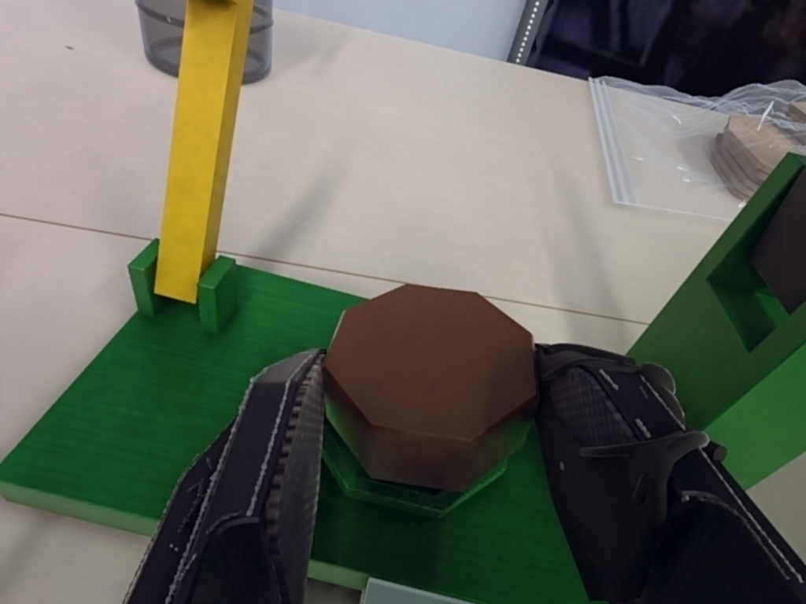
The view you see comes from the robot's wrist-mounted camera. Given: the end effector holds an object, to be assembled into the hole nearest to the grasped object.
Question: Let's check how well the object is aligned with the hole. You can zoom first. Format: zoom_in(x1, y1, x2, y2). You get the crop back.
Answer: zoom_in(210, 214, 600, 604)
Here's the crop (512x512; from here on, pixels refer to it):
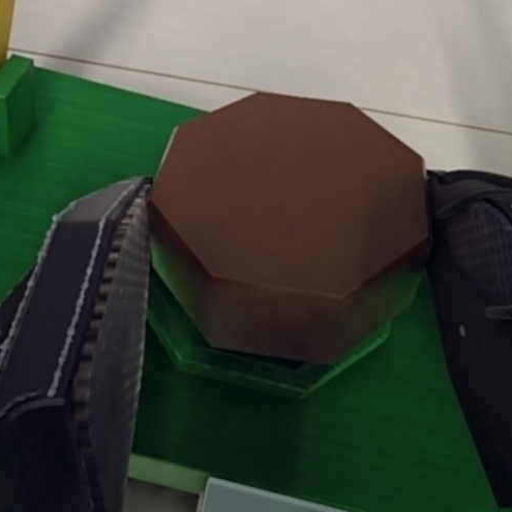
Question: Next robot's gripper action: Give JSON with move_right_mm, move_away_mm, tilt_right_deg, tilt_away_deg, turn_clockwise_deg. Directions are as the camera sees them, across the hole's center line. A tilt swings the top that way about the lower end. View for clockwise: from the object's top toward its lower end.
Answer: {"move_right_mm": -3.4, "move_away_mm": 8.0, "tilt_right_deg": 10, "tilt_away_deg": 1, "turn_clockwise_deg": 0}
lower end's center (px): (285, 245)
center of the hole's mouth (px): (264, 250)
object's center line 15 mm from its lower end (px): (290, 188)
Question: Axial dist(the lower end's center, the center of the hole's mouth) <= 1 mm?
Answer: no
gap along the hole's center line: 0.0142 m
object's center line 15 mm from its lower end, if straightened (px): (306, 192)
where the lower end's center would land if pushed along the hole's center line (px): (268, 287)
